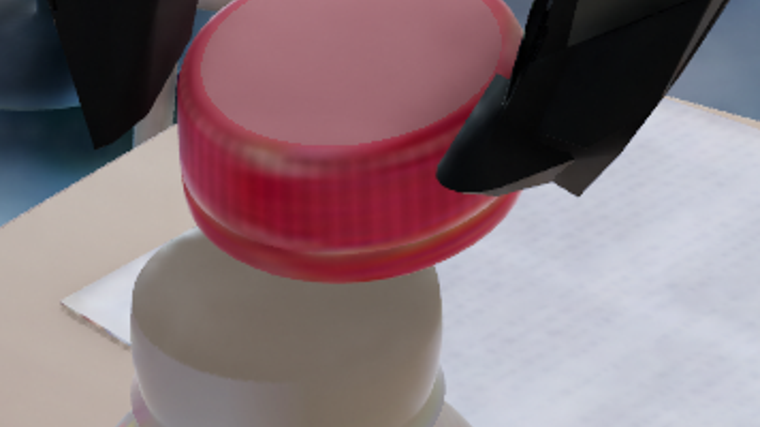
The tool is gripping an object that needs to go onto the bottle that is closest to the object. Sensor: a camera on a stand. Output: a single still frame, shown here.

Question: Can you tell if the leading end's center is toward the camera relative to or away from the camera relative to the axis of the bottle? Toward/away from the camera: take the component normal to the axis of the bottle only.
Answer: away
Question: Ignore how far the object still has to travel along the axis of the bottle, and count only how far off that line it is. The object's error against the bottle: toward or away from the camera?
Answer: Away
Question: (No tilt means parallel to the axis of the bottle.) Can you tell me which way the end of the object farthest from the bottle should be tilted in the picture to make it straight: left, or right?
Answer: Right
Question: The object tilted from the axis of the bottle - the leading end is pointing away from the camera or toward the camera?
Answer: away
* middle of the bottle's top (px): [282, 287]
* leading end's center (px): [351, 169]
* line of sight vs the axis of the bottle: 55°
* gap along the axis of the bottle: 8.9 mm
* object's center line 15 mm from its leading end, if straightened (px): [352, 57]
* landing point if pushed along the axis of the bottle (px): [350, 229]
